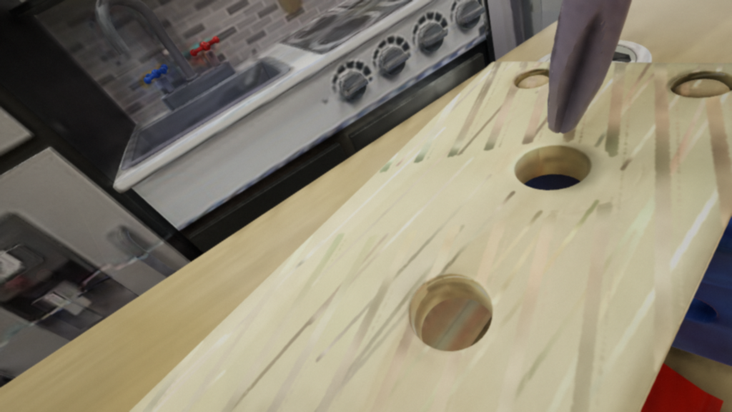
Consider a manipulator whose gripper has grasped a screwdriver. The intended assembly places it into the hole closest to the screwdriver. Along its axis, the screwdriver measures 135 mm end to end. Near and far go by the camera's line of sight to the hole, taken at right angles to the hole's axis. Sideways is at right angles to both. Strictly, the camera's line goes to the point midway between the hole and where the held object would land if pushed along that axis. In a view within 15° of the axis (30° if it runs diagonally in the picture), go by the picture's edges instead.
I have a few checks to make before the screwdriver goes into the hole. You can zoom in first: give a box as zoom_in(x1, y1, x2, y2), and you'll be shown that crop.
zoom_in(400, 0, 680, 280)
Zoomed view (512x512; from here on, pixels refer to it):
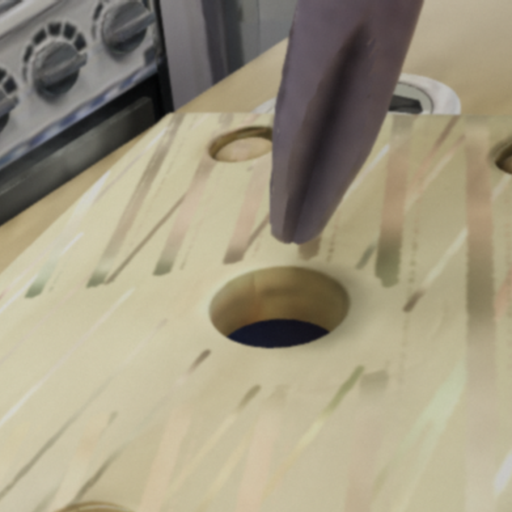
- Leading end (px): x=291, y=236
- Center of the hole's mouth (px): x=275, y=304
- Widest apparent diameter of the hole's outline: 139 px
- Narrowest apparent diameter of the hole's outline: 80 px
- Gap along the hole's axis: 9 mm
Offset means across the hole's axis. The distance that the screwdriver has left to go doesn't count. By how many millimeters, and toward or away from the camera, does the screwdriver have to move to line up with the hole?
2 mm toward the camera.
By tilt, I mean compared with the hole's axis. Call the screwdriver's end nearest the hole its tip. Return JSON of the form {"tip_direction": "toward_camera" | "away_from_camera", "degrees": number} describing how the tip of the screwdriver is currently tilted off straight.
{"tip_direction": "toward_camera", "degrees": 5}
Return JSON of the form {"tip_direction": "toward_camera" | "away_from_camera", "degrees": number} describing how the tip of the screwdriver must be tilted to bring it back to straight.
{"tip_direction": "away_from_camera", "degrees": 5}
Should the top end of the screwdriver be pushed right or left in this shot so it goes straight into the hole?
Left.
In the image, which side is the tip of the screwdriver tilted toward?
Left
